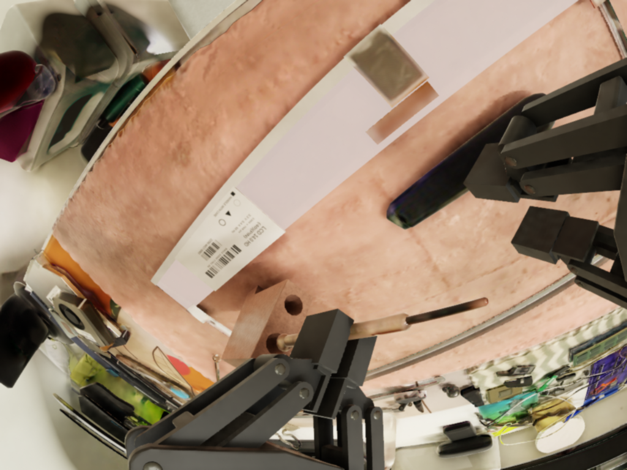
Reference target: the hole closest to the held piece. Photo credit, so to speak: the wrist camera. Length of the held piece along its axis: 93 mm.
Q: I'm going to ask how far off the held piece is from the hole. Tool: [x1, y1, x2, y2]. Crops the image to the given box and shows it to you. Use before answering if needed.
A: [220, 280, 320, 380]
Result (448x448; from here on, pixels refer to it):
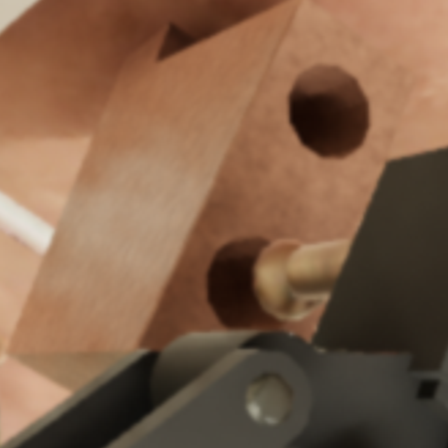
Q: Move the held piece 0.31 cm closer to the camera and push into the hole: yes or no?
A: No. That move goes the wrong way. Shift the held piece 0.31 cm farther from the camera. Then guide it straight in.
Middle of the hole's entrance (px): (252, 286)
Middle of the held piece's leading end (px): (283, 280)
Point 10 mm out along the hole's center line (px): (299, 280)
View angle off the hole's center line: 29°
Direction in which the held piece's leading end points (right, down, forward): [-0.58, 0.35, 0.73]
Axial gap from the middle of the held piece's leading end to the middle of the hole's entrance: 1.21 cm
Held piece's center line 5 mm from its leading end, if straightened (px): (309, 276)
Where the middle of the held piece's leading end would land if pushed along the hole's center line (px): (227, 288)
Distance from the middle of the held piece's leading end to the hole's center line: 0.31 cm
